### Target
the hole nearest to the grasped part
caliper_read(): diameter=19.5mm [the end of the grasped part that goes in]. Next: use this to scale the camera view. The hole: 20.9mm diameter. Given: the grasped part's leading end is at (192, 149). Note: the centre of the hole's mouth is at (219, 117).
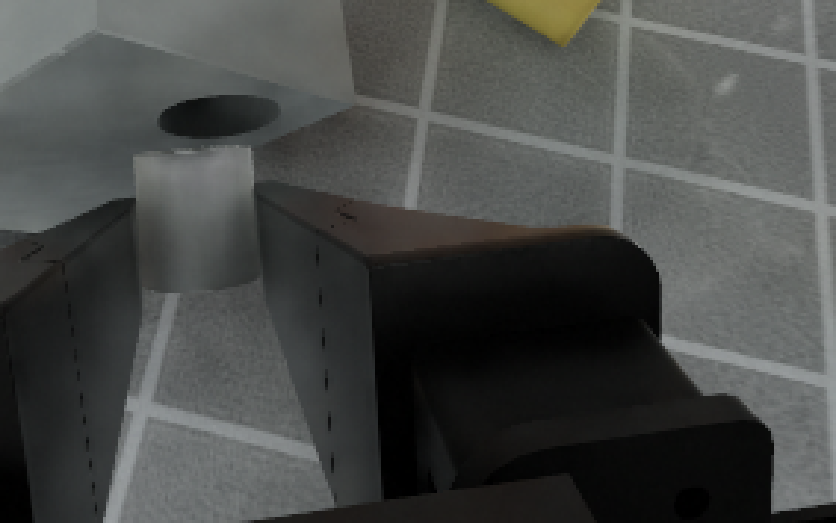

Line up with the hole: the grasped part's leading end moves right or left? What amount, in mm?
4.8 mm right

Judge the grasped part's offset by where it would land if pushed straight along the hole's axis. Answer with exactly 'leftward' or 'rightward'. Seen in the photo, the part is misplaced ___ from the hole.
leftward

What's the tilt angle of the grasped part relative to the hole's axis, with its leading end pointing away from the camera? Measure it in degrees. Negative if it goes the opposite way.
-20

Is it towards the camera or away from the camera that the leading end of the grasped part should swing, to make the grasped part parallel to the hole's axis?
Away

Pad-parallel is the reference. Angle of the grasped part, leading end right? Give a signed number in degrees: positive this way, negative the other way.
2
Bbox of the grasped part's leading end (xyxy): [133, 144, 250, 154]
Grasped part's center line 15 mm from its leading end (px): (197, 243)
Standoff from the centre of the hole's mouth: 5.1 mm
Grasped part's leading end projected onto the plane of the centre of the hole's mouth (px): (190, 119)
